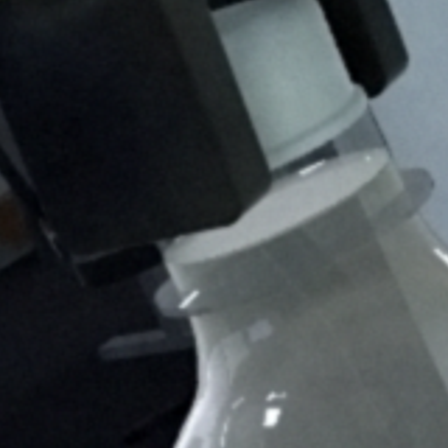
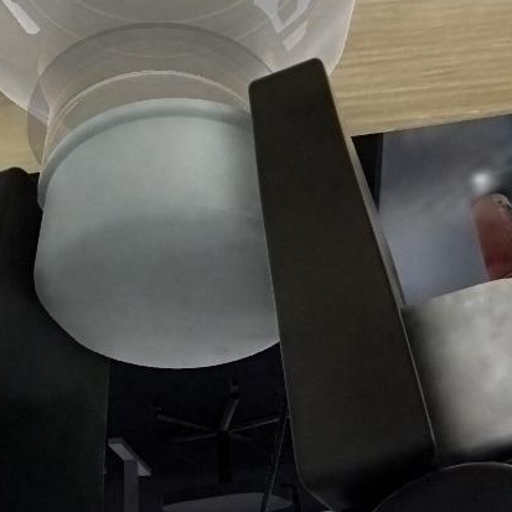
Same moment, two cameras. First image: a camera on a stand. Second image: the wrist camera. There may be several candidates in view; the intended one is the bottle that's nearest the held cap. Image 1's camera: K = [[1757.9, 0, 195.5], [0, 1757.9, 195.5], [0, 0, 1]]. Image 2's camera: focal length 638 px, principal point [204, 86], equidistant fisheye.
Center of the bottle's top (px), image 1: [276, 205]
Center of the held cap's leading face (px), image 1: [232, 152]
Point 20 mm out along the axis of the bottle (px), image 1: [191, 25]
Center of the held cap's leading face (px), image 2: [176, 207]
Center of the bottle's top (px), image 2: [158, 158]
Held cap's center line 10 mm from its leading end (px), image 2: [176, 284]
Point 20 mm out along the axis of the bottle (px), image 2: [160, 317]
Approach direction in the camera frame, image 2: [-0.05, -0.64, 0.76]
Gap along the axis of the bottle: 7 mm
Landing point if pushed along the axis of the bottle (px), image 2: [175, 159]
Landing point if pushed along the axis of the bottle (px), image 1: [261, 213]
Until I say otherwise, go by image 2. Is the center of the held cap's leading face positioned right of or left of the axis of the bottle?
Right
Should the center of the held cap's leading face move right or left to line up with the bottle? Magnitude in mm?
Left, 2 mm
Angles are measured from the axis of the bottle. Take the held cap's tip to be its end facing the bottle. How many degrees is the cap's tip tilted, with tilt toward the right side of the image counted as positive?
2°
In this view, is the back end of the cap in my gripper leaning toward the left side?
Yes
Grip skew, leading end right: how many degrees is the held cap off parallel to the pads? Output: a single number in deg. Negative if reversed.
+1
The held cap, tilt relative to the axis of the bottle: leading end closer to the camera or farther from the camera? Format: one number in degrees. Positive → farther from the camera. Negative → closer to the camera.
+5
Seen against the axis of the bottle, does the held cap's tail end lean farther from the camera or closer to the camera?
Closer
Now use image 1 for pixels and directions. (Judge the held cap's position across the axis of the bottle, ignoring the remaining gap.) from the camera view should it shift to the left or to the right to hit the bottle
to the right
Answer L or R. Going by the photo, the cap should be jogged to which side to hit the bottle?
R
